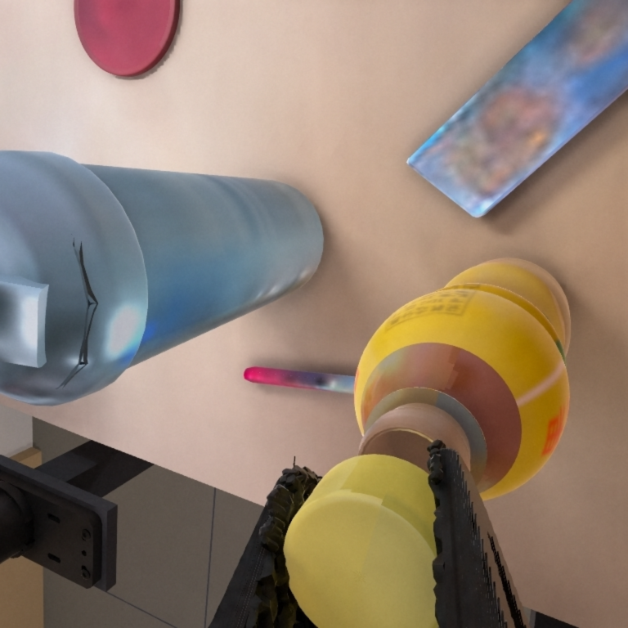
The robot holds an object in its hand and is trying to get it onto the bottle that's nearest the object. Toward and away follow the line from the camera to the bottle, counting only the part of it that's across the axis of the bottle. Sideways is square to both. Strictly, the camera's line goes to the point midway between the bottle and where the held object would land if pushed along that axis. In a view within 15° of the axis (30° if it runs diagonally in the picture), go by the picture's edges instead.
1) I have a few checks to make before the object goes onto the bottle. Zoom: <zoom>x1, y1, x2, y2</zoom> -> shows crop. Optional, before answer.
<zoom>250, 368, 510, 628</zoom>
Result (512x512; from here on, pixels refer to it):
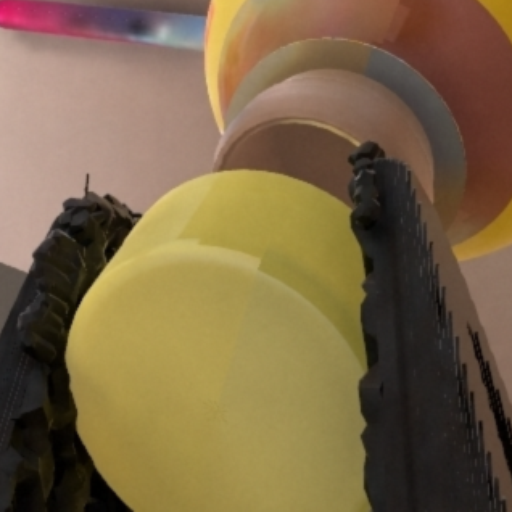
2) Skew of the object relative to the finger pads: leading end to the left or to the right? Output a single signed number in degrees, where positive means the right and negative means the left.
+2
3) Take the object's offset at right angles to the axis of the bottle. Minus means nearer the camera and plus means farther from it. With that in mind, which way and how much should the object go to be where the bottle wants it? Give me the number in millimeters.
+2.5 mm
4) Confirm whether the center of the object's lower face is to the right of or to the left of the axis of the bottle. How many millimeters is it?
2.1 mm right
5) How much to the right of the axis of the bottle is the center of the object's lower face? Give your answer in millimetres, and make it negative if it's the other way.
+2.1
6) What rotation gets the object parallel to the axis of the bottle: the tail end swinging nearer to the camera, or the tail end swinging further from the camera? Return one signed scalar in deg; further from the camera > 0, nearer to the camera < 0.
+4
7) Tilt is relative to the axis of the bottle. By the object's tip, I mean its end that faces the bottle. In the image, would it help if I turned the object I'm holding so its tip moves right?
Yes
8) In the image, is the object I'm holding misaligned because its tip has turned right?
No
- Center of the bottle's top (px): x=306, y=209
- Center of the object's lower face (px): x=263, y=314
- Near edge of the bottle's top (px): x=354, y=129
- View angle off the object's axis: 32°
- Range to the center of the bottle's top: 14.3 cm
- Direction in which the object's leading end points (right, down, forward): [0.36, -0.14, 0.92]
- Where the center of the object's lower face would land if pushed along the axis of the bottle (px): x=330, y=203
